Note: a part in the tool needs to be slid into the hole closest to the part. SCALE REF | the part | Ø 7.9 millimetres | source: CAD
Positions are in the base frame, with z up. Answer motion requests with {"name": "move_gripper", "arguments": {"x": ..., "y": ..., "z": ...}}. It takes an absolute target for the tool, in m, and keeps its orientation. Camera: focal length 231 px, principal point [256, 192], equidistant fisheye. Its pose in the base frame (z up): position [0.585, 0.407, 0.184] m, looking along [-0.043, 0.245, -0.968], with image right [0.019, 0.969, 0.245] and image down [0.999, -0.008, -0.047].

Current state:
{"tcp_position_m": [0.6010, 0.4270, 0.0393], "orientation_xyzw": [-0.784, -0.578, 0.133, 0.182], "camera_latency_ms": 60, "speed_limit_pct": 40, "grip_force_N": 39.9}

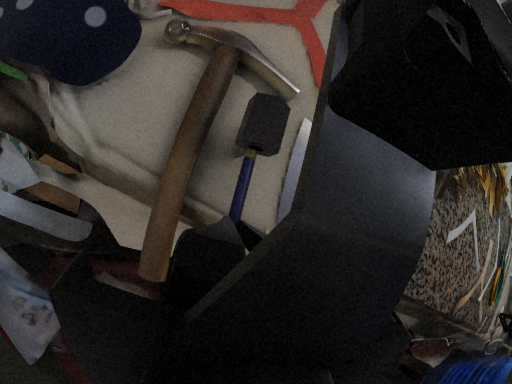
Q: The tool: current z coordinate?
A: 0.0393
